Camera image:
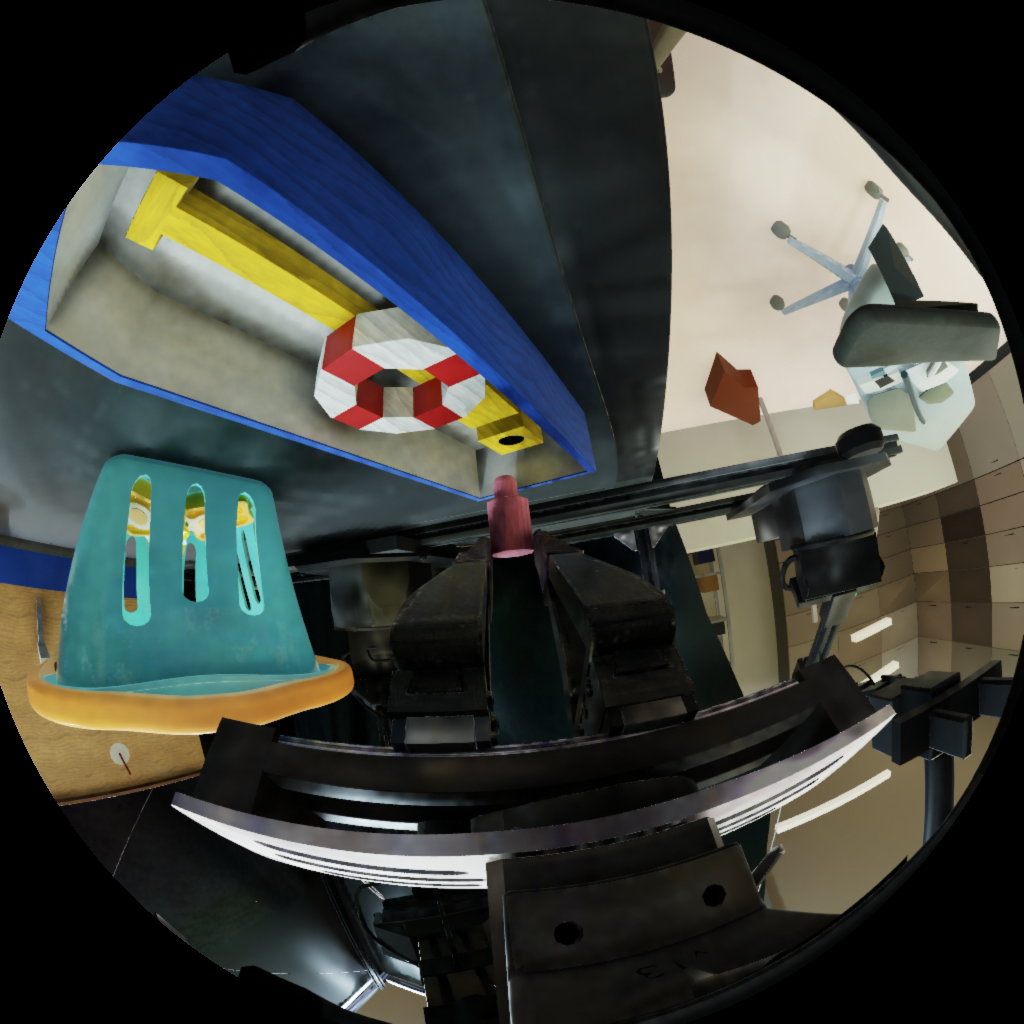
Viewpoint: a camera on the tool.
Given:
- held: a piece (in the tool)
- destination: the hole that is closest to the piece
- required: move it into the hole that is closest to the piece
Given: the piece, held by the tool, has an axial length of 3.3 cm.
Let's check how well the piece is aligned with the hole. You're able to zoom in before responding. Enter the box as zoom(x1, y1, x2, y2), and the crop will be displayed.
zoom(390, 390, 560, 560)
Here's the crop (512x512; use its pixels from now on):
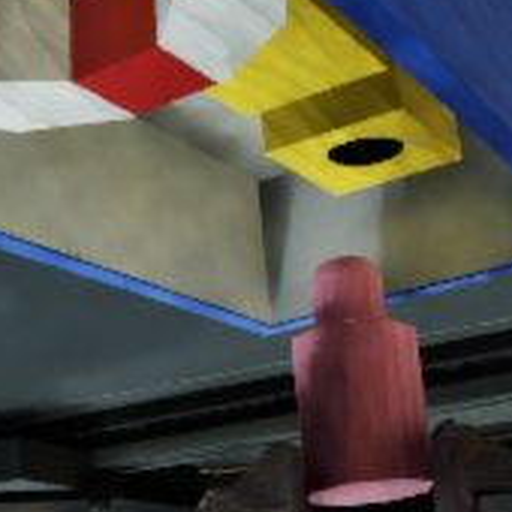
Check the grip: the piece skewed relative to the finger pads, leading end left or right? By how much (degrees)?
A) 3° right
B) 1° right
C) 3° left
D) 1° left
C
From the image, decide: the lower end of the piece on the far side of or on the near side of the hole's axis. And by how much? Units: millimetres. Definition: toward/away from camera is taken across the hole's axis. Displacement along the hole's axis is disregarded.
1 mm to the far side
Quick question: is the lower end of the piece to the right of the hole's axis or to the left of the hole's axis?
left
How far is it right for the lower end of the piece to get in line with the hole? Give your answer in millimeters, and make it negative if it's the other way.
5
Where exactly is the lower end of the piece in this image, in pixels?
(344, 265)
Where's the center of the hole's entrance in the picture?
(366, 156)
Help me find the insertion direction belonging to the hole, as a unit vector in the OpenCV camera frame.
[-0.12, -0.97, 0.22]
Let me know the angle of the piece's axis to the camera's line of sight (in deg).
69
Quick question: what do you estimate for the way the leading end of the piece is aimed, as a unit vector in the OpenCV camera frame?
[-0.11, -0.96, 0.27]
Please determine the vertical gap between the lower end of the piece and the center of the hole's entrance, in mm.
16
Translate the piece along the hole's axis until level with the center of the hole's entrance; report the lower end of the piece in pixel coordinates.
(331, 163)
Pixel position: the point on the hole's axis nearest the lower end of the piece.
(380, 259)
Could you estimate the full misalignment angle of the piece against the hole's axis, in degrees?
3
